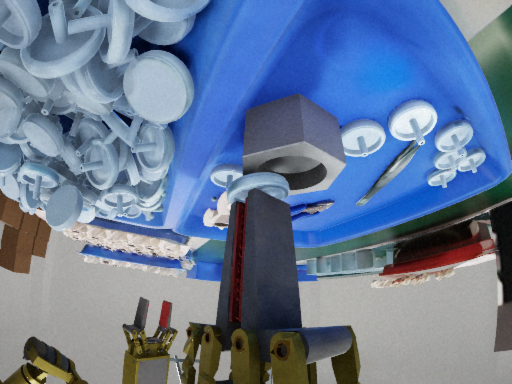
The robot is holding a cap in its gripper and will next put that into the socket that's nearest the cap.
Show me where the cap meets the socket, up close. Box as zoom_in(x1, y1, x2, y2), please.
zoom_in(120, 60, 380, 320)
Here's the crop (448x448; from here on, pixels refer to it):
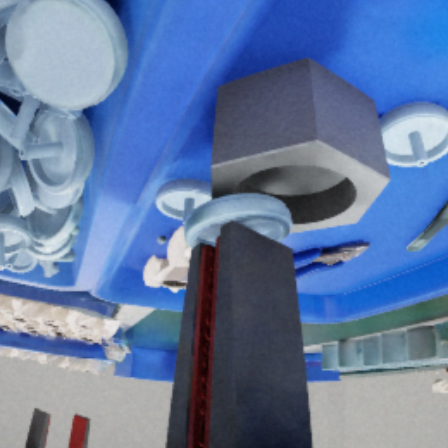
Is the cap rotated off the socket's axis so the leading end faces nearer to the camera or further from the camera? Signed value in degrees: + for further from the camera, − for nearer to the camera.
-1
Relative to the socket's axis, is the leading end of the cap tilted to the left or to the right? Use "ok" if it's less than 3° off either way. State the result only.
Left
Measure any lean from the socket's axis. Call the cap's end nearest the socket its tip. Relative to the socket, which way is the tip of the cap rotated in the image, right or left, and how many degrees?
Left, 10 degrees
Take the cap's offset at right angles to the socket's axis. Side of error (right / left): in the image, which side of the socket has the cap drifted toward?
Left
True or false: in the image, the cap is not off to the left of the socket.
False
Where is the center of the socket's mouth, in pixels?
[295, 198]
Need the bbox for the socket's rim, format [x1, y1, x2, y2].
[233, 165, 356, 224]
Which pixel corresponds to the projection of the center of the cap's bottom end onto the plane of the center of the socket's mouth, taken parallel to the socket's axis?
[237, 201]
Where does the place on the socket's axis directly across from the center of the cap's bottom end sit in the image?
[295, 215]
